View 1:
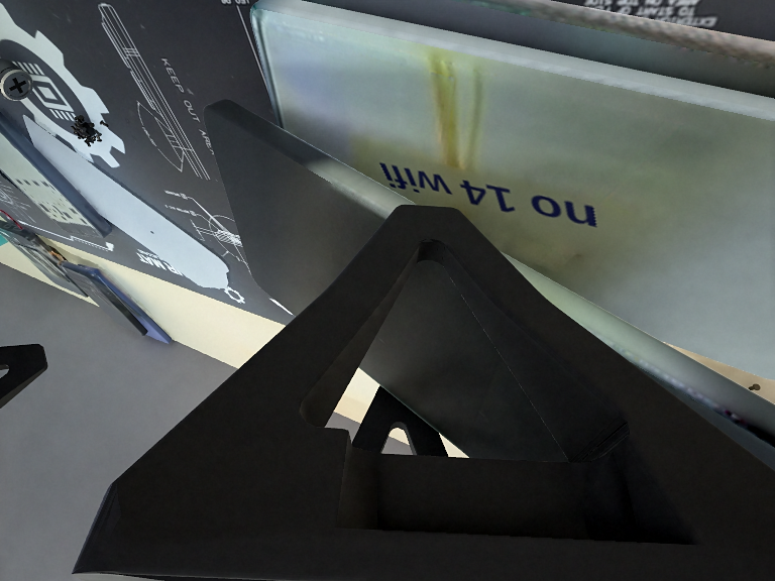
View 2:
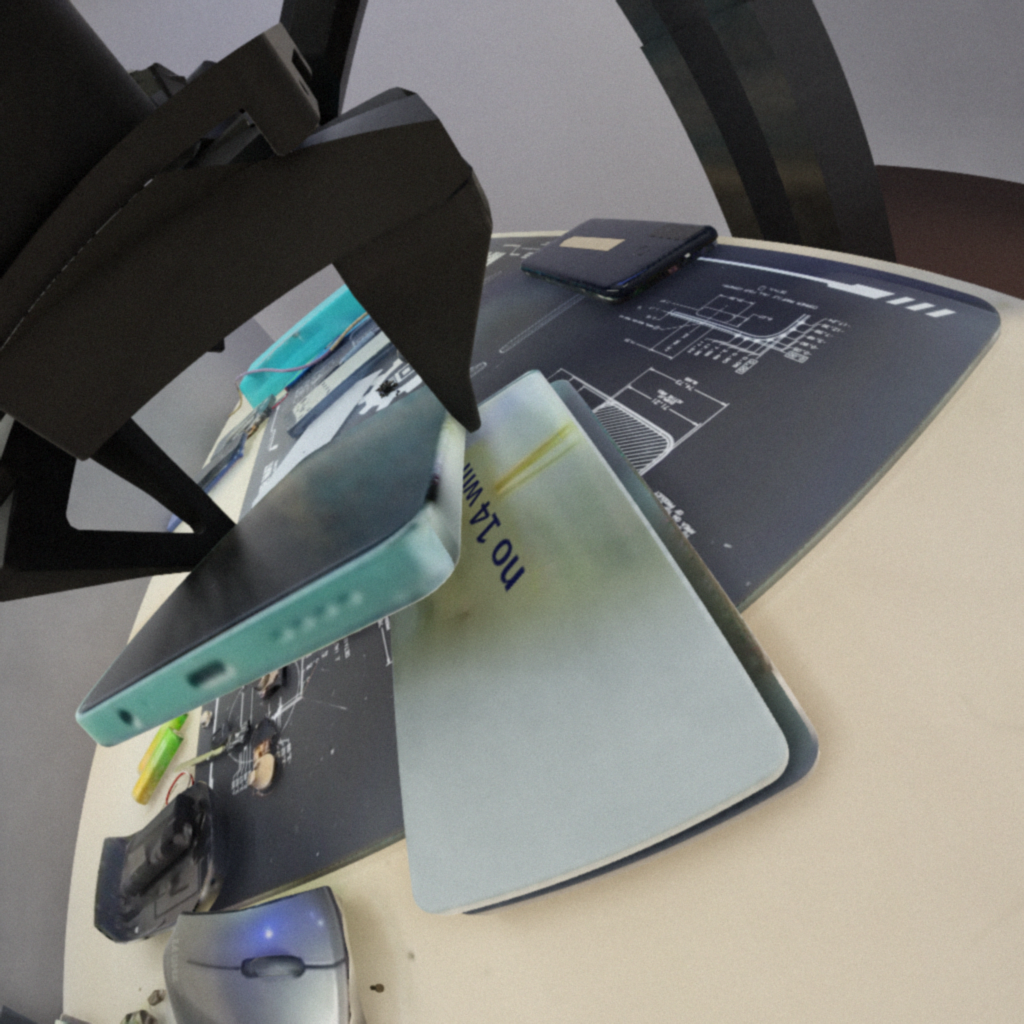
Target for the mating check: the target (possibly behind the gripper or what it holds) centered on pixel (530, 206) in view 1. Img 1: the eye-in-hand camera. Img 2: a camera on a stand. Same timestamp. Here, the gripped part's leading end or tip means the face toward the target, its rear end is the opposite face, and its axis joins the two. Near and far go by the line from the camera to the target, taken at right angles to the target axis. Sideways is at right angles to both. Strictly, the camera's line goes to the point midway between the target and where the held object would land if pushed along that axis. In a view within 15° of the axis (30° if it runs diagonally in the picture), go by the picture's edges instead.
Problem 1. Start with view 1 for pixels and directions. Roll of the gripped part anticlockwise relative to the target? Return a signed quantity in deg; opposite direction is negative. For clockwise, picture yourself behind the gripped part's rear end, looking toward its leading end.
0

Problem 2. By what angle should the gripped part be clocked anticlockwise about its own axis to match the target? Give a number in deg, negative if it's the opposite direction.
0

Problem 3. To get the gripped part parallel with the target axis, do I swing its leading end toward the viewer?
yes

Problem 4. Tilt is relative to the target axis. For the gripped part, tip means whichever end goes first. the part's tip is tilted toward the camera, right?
no

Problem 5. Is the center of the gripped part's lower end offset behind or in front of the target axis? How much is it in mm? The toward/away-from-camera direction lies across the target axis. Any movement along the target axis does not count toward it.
behind, 31.1 mm

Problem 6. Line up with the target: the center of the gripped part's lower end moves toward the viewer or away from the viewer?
toward

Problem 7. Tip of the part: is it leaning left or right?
Right.

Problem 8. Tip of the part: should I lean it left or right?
Left.

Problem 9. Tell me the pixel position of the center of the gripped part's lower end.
[420, 316]

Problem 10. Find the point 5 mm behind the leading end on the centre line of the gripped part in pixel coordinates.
[409, 326]

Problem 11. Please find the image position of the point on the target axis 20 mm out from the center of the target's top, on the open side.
[509, 257]

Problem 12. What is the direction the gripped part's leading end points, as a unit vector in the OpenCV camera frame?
[0.65, -0.55, 0.52]

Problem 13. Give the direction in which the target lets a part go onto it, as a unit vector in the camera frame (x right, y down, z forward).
[0.44, -0.73, 0.52]

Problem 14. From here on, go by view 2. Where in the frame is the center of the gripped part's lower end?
[343, 496]

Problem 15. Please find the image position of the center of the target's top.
[494, 545]

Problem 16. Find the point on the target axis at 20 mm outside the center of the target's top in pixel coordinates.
[450, 495]

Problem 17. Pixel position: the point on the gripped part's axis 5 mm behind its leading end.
[334, 481]

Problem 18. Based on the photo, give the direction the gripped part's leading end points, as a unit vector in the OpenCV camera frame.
[0.45, 0.81, 0.37]

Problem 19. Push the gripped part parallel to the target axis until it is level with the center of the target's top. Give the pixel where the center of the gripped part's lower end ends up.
[406, 556]

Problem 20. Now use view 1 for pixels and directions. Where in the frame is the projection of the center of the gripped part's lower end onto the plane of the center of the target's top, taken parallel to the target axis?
[453, 253]
